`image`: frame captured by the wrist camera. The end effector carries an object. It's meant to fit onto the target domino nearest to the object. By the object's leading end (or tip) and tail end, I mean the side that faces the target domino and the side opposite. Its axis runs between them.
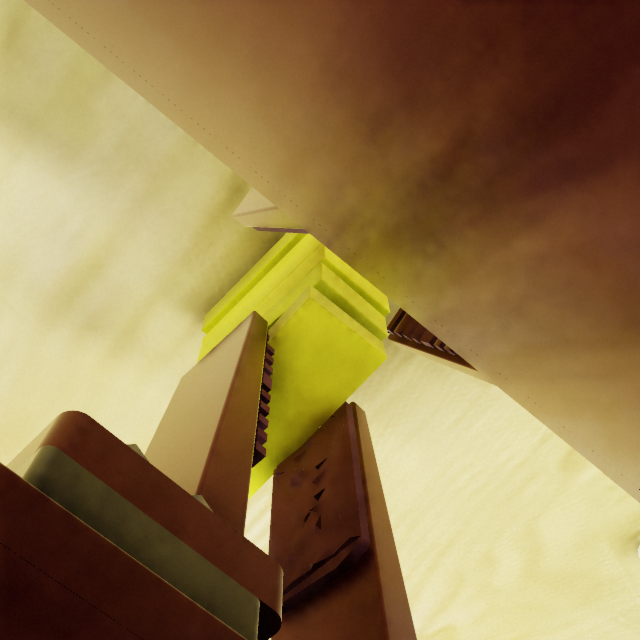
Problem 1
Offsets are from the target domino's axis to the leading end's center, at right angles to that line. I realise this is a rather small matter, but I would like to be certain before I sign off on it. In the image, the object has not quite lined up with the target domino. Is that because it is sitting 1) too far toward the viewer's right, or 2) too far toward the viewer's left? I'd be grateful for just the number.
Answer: 2
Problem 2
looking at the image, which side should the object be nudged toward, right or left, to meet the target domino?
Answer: right
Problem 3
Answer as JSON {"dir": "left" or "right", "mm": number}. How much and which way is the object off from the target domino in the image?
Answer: {"dir": "left", "mm": 0.8}
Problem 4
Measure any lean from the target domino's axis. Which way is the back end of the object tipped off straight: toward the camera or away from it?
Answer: The back end is tipped toward the camera.
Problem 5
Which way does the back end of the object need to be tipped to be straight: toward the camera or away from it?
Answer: The back end needs to be tipped away from the camera.
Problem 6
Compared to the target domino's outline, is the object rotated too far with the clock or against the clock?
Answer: against
